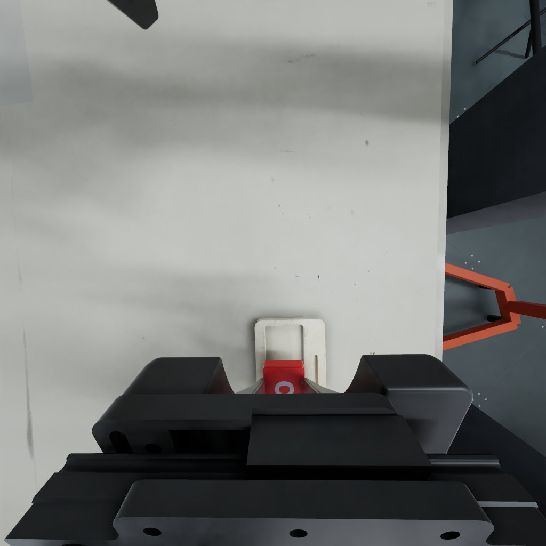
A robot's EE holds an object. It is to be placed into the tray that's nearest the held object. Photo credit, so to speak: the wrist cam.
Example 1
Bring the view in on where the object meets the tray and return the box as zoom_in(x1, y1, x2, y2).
zoom_in(180, 310, 340, 470)
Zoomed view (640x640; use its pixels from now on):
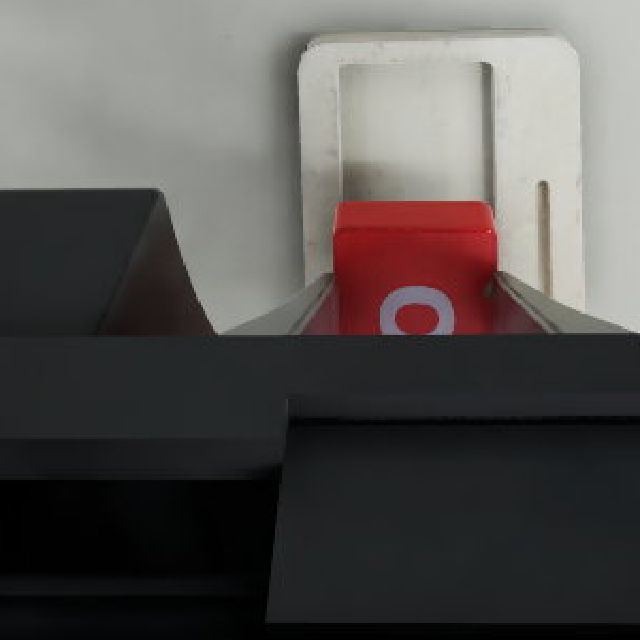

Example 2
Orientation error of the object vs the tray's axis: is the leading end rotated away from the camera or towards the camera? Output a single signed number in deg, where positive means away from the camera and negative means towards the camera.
-4

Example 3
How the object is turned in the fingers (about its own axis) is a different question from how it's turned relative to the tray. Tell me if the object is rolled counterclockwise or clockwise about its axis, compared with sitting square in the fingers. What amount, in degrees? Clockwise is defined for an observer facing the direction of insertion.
Clockwise, 1°
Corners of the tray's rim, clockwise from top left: (336, 64), (493, 60), (501, 369), (346, 370)
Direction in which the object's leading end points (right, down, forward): [0.02, -0.12, 0.99]
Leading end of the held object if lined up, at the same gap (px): (421, 249)
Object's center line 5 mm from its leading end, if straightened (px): (414, 288)
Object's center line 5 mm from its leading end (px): (414, 290)
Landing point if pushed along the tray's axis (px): (412, 239)
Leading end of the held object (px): (414, 272)
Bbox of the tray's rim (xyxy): [336, 60, 501, 370]
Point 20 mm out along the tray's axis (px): (422, 273)

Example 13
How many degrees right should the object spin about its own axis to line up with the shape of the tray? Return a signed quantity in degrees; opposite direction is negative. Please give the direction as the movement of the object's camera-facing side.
-1
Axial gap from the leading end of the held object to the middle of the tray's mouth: 1.21 cm
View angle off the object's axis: 36°

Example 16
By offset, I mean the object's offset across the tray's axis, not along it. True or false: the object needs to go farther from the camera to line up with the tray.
False

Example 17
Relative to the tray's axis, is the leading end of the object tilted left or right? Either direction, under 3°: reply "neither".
neither
